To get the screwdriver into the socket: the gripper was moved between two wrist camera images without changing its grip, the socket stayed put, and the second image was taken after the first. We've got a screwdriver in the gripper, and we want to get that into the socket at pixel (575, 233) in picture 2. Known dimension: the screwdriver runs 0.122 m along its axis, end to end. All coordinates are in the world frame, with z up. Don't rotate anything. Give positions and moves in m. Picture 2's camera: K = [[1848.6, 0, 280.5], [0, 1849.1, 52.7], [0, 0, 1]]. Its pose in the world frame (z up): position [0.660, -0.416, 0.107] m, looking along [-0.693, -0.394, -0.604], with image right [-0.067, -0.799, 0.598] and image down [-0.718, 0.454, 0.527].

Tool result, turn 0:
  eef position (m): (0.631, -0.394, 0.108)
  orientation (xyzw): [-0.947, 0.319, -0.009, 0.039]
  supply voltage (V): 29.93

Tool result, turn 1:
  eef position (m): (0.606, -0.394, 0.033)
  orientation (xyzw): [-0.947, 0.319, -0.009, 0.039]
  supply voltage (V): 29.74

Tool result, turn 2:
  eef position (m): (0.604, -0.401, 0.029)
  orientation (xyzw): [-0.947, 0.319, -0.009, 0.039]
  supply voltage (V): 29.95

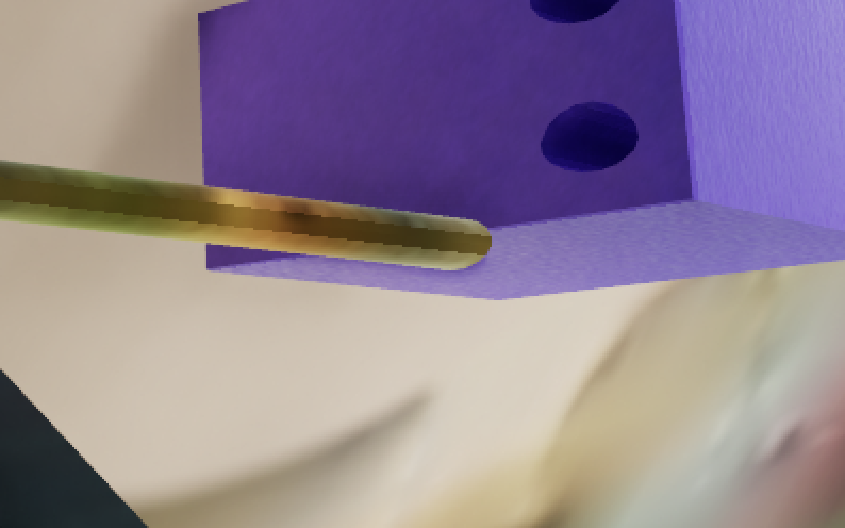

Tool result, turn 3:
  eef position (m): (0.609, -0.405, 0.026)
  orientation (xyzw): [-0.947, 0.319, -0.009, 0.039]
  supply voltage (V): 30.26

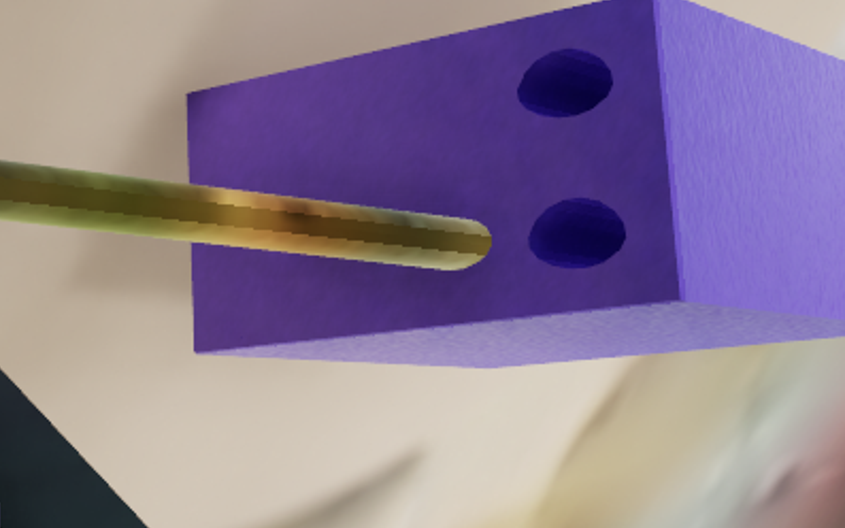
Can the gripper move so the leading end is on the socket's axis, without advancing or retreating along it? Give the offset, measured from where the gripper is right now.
(0.000, 0.000, -0.004)
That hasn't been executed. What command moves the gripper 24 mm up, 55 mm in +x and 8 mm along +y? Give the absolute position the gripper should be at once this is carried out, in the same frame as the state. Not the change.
(0.664, -0.397, 0.050)
